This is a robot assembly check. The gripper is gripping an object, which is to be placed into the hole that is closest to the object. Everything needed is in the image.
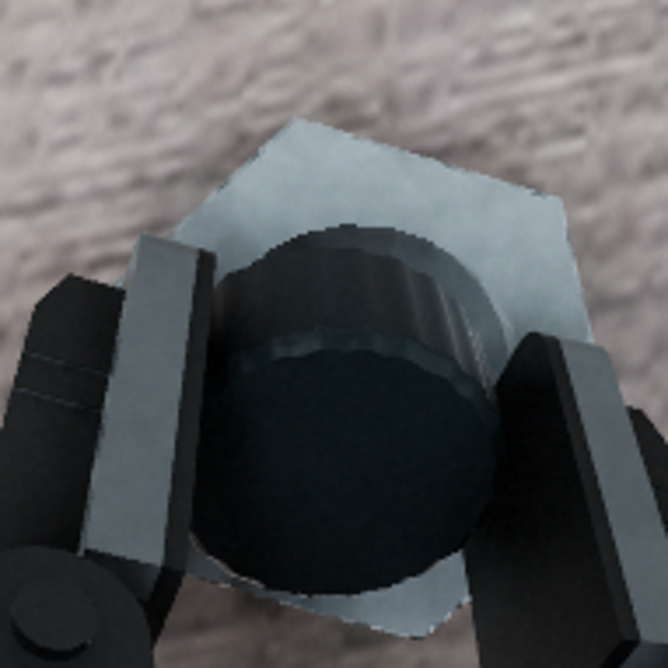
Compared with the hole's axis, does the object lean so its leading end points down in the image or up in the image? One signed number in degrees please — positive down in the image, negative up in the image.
-25.0
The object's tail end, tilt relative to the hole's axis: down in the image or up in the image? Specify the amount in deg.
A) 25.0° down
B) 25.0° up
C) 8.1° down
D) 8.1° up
A
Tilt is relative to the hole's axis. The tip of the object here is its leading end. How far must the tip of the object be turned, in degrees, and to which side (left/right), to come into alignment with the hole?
3.3 degrees, right
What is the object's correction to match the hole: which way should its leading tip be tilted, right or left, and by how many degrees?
Right, 3.3 degrees
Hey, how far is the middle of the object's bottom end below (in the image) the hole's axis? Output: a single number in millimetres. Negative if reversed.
-2
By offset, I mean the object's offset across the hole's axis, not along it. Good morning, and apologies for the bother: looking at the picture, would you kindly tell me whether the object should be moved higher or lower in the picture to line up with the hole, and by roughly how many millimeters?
Lower, by 2 mm
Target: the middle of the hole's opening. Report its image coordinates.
(358, 389)
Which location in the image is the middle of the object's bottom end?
(324, 386)
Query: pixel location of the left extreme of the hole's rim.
(192, 387)
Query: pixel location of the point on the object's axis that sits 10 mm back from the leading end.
(331, 447)
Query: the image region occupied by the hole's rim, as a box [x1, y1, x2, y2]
[193, 225, 523, 546]
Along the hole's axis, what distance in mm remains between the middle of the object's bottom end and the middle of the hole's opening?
Can't tell exactly when looking along the axis: about 0 to 13 mm. A look from the side would help.
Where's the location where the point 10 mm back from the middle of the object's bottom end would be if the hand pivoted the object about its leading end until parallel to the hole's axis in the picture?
(325, 404)
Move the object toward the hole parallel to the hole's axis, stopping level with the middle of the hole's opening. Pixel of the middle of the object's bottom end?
(323, 374)
